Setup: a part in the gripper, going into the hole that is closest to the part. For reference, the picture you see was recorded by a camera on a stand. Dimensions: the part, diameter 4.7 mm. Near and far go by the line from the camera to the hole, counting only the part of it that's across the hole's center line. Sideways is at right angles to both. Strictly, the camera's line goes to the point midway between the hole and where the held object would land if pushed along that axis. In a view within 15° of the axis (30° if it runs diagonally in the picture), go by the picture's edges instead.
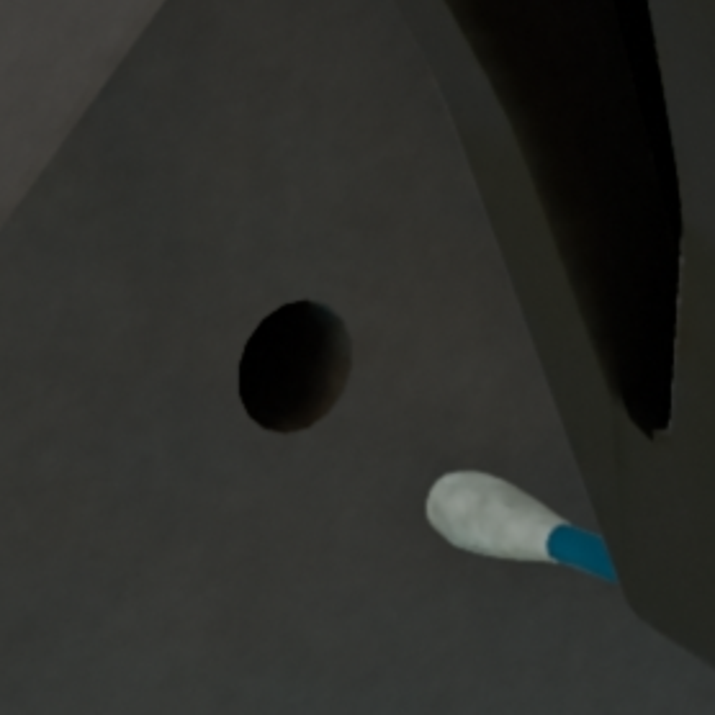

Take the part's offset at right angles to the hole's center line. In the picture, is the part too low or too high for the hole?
It's too low in the picture.
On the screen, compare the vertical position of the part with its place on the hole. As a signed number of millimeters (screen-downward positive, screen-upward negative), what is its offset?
+4 mm
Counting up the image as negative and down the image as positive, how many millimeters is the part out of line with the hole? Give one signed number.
+4 mm
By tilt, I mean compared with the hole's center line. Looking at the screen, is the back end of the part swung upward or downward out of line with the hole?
upward
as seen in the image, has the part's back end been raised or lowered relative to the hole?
it's been raised.
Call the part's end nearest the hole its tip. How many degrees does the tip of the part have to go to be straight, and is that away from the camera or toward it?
10°, toward the camera
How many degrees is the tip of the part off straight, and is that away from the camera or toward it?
10°, away from the camera
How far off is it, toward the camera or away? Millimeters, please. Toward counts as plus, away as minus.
+7 mm
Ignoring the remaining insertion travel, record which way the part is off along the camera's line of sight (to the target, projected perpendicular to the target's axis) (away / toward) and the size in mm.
Toward, 7 mm
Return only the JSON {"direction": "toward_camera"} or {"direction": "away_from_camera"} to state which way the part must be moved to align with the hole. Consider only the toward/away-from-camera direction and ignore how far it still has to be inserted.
{"direction": "away_from_camera"}
